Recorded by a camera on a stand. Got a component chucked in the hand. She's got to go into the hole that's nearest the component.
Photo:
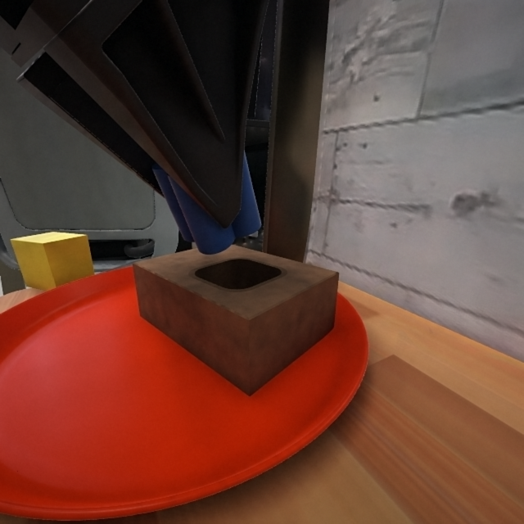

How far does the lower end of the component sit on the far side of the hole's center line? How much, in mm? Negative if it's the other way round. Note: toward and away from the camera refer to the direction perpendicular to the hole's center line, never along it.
12.6

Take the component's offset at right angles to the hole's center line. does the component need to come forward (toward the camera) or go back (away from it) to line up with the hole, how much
forward, 12.6 mm

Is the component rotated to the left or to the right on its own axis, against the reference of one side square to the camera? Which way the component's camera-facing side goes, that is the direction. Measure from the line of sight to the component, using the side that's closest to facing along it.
Right

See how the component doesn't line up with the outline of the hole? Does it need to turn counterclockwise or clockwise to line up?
counterclockwise

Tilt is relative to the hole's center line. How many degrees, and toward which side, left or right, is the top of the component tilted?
14 degrees, left

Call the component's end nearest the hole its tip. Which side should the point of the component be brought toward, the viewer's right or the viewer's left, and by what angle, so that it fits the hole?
The viewer's left, 14°

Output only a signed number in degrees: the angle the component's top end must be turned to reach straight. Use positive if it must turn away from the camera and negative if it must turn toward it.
18

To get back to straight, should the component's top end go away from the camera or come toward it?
Away

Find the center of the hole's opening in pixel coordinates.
[238, 272]

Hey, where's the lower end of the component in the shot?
[221, 230]

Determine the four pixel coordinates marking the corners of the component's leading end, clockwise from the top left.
[178, 235], [231, 207], [268, 224], [209, 259]

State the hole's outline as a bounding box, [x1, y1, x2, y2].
[187, 257, 288, 293]

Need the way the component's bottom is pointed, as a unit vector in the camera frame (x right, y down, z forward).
[0.20, 0.78, 0.60]

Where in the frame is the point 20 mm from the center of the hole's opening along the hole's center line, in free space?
[237, 234]

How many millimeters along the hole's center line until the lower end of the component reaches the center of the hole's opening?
19.5 mm

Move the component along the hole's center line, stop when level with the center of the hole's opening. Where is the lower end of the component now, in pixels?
[222, 264]

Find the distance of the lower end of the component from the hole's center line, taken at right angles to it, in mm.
15.0 mm
